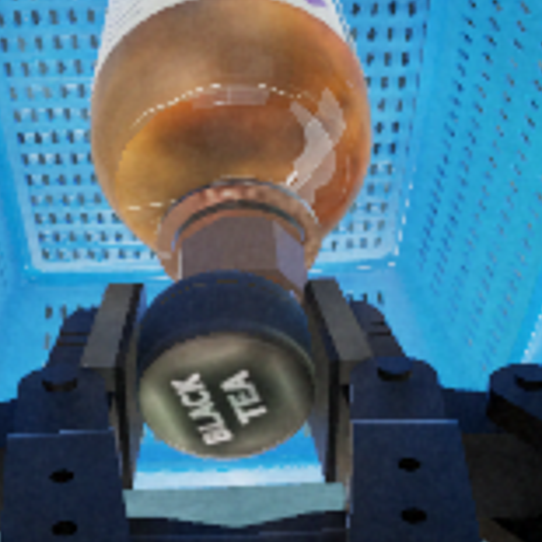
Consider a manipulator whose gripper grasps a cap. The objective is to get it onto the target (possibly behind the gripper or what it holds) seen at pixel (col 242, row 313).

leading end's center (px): (223, 339)
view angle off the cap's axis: 38.7°
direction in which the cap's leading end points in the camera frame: [-0.01, -0.39, 0.92]
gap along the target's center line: 6 mm
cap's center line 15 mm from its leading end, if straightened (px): (226, 409)
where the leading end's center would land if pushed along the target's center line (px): (222, 315)
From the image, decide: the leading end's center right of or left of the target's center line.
left
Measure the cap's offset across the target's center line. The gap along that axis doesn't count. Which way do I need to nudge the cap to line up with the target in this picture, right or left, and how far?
Right, 4 mm
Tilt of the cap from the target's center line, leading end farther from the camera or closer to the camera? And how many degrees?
farther, 11.9°
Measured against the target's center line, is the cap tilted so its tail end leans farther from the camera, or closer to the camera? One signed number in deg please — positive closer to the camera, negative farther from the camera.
11.9
